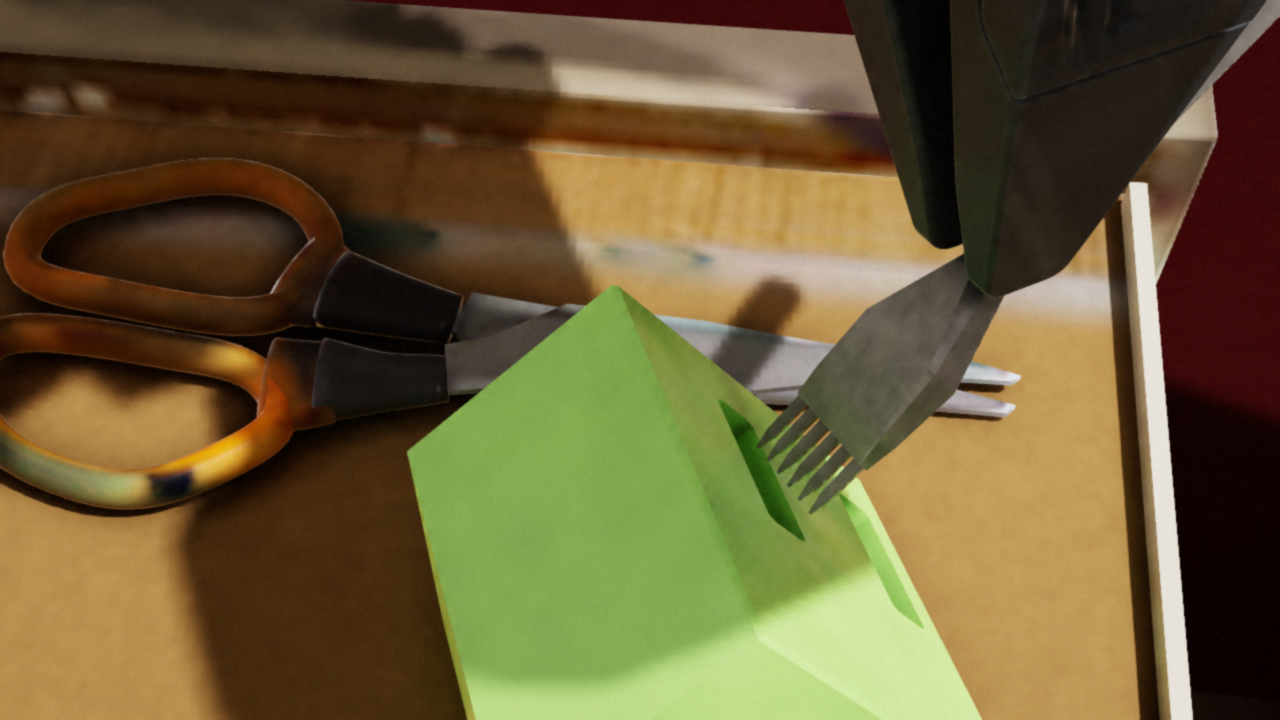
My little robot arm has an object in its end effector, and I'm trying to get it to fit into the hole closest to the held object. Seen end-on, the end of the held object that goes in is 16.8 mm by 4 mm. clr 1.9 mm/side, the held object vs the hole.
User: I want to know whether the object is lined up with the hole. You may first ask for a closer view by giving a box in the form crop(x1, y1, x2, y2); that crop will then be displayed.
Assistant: crop(690, 190, 1130, 630)
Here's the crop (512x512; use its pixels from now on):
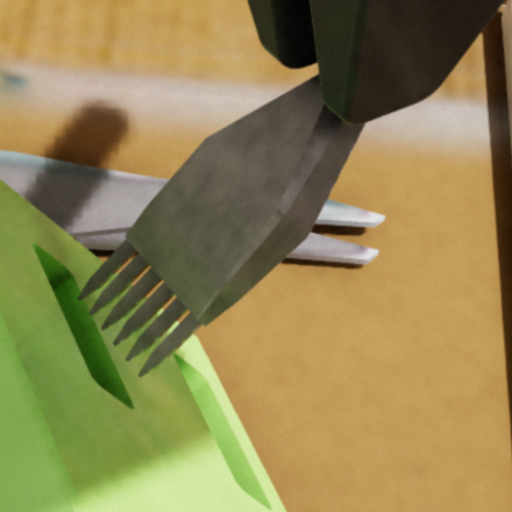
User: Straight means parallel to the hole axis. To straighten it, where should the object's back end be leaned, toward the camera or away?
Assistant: It should be leaned toward the camera.
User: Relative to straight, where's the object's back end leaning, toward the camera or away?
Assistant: It's leaning away from the camera.
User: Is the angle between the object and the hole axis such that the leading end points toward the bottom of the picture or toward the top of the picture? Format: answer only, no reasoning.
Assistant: Down
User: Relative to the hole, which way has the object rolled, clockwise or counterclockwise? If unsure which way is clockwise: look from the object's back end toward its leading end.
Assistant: Clockwise
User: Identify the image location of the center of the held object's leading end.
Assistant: [107, 337]
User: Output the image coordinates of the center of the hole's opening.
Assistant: [82, 324]
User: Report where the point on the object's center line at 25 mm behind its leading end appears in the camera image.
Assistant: [284, 157]
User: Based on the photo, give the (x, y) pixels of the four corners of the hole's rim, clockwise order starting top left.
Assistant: [29, 238], [71, 271], [137, 413], [93, 381]
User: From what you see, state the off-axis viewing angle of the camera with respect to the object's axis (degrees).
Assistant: 84 degrees
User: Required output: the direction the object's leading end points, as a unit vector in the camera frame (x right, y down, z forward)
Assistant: [-0.69, 0.72, 0.12]
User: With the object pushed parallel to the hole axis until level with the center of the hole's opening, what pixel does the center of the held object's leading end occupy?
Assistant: [96, 345]
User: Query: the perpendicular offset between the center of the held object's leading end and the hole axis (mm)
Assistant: 3 mm
